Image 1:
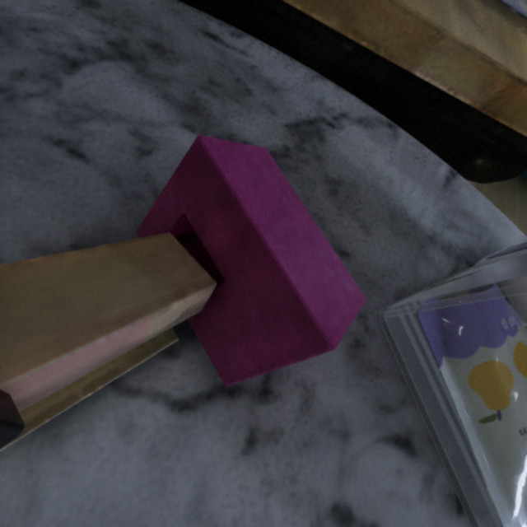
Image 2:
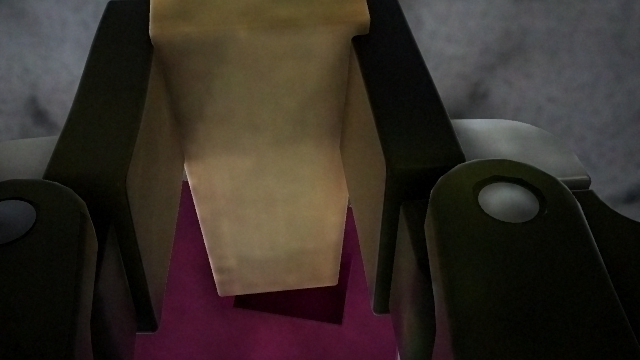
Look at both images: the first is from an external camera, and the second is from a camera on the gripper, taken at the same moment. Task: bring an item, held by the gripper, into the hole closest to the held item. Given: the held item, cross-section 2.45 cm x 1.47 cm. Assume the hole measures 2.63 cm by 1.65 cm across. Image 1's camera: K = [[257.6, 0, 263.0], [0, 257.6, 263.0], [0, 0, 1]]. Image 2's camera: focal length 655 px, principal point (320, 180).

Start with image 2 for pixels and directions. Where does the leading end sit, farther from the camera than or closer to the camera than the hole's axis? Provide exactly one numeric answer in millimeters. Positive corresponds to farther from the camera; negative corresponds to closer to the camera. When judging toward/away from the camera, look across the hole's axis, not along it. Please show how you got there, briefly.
Image 2: leading end at (276, 259), hole at (287, 278)
Image 1: leading end at (186, 271), hole at (191, 258)
Let g be the gap along the axis, d the offset away from image 2's camera, and s the offset to the right in image 2
s ≈ -2.3 mm
In image 2 it looks 3.9 mm out along the axis: 0.4 g + 0.91 d + 0.02 s = 3.9
In image 1 it looks 3.1 mm out along the axis: 0.78 g + 0.54 d + 0.32 s = 3.1
Solving: g = 2.8 mm, d = 3.1 mm
=> 3.1

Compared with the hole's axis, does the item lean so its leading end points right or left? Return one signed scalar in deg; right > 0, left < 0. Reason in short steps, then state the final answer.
Leading end at (276, 259)
50 mm back along its center line: (265, 111)
If it were straight, that would be at (270, 111)
The difference has a component of 4.7 px left
At about 6.86 px/mm, that's 4.7 / 6.86 = 0.7 mm
Its back end leans asin(0.7 / 50) = 1° that way, so its leading end points right
=> 1

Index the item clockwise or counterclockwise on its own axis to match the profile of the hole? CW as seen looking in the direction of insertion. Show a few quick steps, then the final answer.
Across its leading end, its midline runs from (217, 265) to (333, 254)
Matched to the hole, that would run from (219, 250) to (333, 268)
So it's rolled about 16° counterclockwise
=> Clockwise

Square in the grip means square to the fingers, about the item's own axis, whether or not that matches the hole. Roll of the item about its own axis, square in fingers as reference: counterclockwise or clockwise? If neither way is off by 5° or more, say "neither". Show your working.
Across its leading end, its midline runs from (217, 265) to (333, 254)
Square in the fingers, that would run from (217, 263) to (333, 256)
So it's rolled about 2° counterclockwise
=> neither

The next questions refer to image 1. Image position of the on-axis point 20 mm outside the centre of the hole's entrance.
(135, 275)

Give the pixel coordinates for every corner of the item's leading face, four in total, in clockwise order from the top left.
(170, 231), (218, 283), (201, 311), (158, 262)

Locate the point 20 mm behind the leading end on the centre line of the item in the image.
(128, 292)

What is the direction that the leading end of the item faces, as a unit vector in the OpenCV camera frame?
[0.54, -0.26, 0.80]

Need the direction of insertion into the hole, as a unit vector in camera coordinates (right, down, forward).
[0.55, -0.25, 0.80]

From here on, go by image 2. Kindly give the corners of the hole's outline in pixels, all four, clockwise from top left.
(235, 234), (353, 253), (343, 325), (217, 304)

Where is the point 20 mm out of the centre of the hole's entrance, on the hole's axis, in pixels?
(287, 234)

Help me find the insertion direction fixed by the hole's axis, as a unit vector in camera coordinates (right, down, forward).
[-0.04, 0.54, 0.84]

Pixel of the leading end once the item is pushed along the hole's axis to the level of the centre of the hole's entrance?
(276, 265)

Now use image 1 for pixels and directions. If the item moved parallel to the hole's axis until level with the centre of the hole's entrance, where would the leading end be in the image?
(192, 269)
